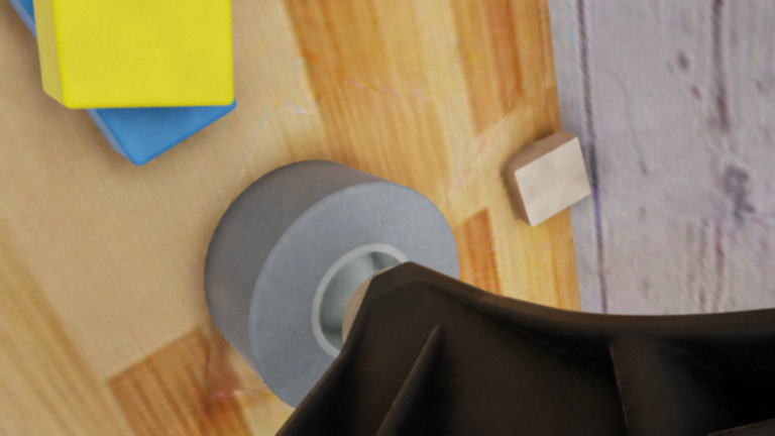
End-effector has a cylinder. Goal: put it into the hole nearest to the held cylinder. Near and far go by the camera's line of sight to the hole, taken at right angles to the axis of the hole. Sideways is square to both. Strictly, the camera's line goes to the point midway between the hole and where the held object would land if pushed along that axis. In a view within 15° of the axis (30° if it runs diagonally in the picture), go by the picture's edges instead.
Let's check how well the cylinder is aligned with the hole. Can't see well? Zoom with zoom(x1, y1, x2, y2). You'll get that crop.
zoom(160, 156, 440, 436)
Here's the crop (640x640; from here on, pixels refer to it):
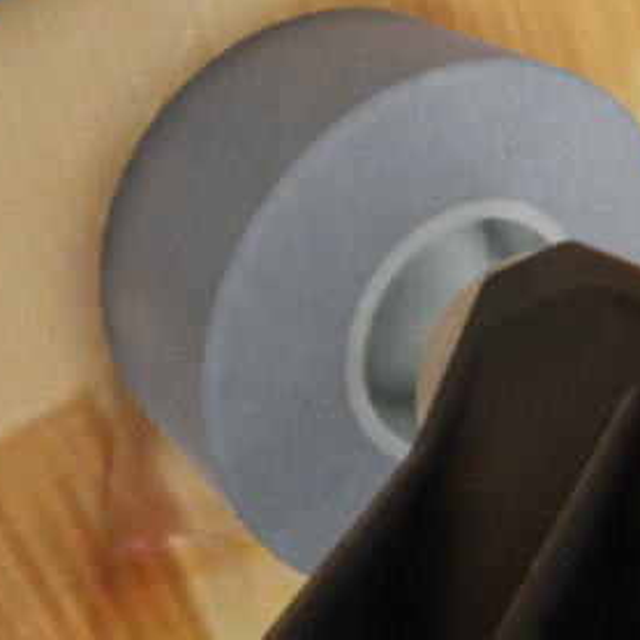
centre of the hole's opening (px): (472, 335)
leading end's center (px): (535, 377)
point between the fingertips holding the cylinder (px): (614, 349)
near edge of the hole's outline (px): (389, 280)
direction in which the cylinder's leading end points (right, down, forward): [-0.48, -0.15, 0.87]
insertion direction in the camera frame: [-0.57, -0.25, 0.79]
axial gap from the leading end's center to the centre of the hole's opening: 21.0 mm
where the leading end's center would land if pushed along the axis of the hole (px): (441, 314)
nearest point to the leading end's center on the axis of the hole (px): (567, 399)
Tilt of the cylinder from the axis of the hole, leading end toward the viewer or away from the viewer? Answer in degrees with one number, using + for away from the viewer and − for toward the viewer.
8.7
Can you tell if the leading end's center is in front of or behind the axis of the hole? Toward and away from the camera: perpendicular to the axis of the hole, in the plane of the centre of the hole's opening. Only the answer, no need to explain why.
in front
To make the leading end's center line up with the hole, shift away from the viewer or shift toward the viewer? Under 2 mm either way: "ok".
away
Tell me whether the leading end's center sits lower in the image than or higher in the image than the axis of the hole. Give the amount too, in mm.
0.0 mm
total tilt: 8.8 degrees
